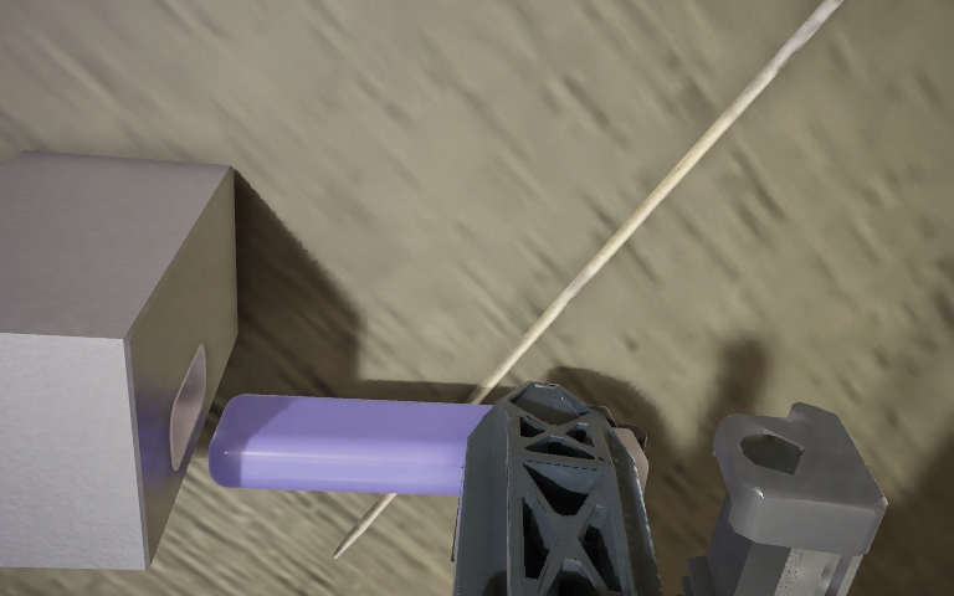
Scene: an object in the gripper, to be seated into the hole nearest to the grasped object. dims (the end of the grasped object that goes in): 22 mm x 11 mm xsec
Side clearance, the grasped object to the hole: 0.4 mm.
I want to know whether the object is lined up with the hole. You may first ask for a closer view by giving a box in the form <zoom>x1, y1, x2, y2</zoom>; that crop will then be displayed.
<zoom>160, 190, 540, 570</zoom>
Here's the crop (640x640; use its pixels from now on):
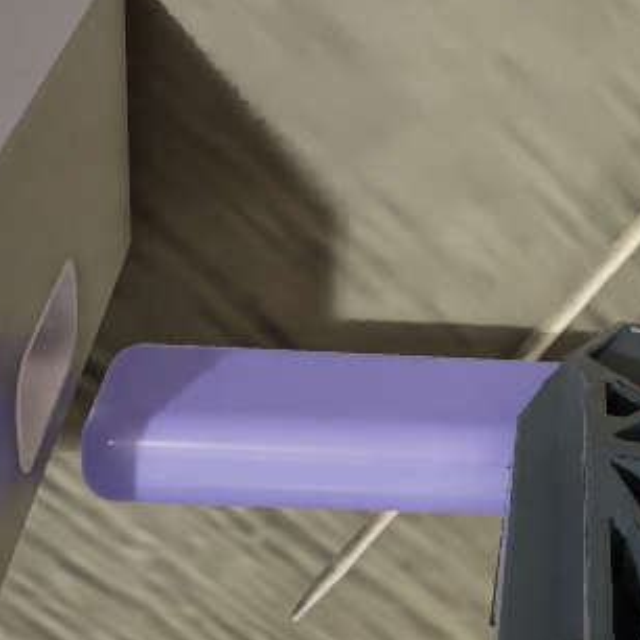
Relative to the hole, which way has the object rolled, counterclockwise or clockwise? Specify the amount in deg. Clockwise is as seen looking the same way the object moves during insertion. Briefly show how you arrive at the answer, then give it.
Across its leading end, its midline runs from (94, 381) to (95, 453)
Matched to the hole, that would run from (93, 384) to (96, 451)
So it's rolled about 7° clockwise
Final answer: 7° clockwise
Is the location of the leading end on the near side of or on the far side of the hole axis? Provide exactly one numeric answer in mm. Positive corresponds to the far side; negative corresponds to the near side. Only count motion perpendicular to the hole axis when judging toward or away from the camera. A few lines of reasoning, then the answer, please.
Leading end at (94, 418), hole at (49, 361)
Gap along the axis ≈ 2.7 mm
Pushed straight in, it lands at (70, 417)
Its miss has a component of 25.7 px to the far side
Scale that way ≈ 1.97 px/mm
Offset = 25.7 / 1.97 = 13.0 mm
Final answer: 13.0
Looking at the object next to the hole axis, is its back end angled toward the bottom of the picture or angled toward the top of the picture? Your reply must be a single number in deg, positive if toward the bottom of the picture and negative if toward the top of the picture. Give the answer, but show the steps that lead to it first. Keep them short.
Leading end at (94, 418)
30 mm back along its center line: (364, 428)
If it were straight, that would be at (364, 429)
The difference has a component of 0.3 px toward the top of the picture
At about 8.88 px/mm, that's 0.3 / 8.88 = 0.0 mm
Its back end leans asin(0.0 / 30) = 0° that way
Final answer: 0
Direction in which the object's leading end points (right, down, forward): [-0.99, -0.06, -0.11]
